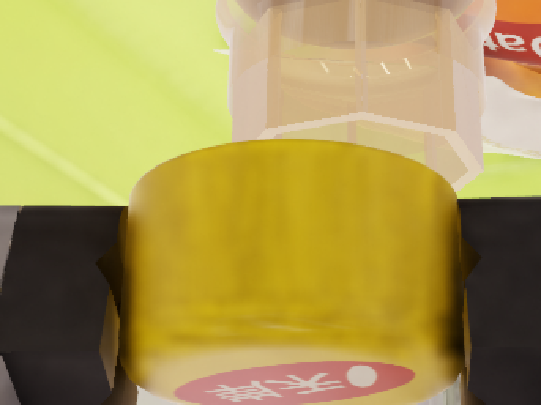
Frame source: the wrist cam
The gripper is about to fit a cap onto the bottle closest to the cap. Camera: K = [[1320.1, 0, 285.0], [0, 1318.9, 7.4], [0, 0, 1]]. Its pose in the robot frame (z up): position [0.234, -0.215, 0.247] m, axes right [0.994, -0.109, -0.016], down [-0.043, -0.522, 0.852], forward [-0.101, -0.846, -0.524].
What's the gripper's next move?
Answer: Shift the cap 6.4 mm to the right and 7.1 mm away from the viewer. Then push it straight on.

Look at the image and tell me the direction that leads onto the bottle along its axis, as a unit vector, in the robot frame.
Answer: [0.00, 0.00, -1.00]

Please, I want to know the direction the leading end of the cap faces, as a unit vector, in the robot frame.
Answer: [0.00, 0.02, -1.00]

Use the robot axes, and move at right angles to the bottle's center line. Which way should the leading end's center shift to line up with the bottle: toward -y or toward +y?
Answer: -y

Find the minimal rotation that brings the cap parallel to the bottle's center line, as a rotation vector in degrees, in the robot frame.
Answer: [-1, 0, 0]
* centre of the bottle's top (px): (358, 170)
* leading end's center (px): (293, 204)
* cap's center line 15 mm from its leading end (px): (292, 362)
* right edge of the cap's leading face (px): (458, 205)
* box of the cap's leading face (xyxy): [129, 136, 457, 260]
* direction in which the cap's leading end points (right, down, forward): [0.01, -0.86, 0.50]
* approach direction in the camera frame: [0.02, -0.85, 0.52]
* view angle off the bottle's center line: 65°
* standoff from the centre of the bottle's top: 6.9 mm
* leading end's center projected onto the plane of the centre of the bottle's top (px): (294, 139)
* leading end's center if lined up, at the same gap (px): (359, 233)
